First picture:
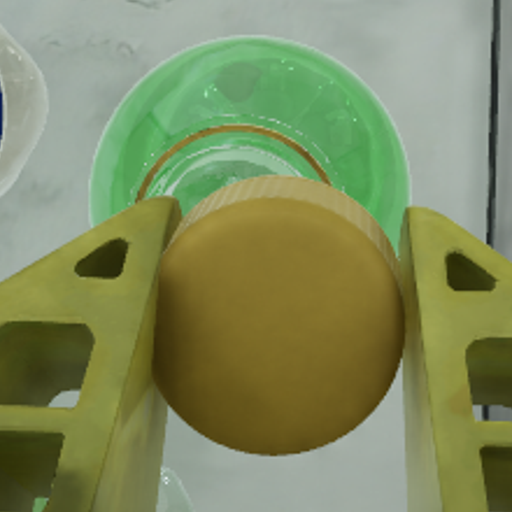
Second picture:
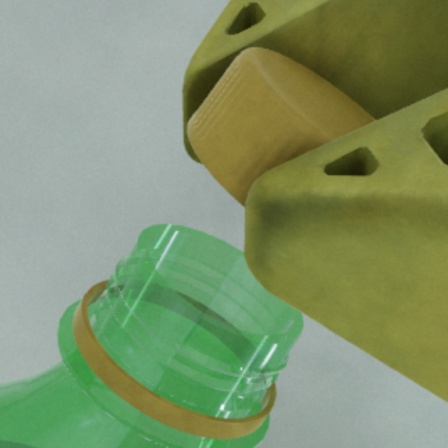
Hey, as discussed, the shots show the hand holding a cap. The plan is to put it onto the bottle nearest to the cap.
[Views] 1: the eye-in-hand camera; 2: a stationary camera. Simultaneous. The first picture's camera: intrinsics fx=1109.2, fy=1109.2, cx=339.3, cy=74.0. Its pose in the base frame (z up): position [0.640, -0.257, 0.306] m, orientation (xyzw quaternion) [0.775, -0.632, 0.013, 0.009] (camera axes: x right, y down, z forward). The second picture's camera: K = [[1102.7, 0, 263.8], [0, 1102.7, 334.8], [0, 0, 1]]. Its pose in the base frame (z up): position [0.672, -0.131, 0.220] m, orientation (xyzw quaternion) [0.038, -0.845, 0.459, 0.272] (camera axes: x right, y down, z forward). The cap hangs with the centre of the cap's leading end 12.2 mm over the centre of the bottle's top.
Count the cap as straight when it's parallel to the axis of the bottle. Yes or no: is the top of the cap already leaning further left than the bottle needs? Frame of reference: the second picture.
no
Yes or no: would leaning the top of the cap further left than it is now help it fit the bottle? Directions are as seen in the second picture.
yes
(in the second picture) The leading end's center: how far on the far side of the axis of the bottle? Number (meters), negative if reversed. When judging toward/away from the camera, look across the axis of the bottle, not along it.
0.0082
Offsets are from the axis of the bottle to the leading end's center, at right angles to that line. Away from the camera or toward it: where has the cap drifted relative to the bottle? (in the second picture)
Away from it
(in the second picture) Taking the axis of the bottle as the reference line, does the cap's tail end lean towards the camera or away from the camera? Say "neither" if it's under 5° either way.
neither
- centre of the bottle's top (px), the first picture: (231, 242)
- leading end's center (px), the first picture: (279, 297)
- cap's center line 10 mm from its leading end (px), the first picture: (274, 323)
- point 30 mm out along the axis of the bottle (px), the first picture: (212, 284)
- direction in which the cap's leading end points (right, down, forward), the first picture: [0.00, -0.09, 1.00]
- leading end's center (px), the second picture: (279, 189)
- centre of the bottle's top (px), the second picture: (222, 281)
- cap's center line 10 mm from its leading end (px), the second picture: (324, 131)
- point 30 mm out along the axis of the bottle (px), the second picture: (341, 88)
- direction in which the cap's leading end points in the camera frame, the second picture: [-0.58, 0.71, 0.40]
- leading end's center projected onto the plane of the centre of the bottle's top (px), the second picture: (235, 260)
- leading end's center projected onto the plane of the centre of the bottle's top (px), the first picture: (281, 279)
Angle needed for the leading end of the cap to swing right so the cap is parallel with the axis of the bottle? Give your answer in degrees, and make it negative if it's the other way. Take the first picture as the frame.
-2.0
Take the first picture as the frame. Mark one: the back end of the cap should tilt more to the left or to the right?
right
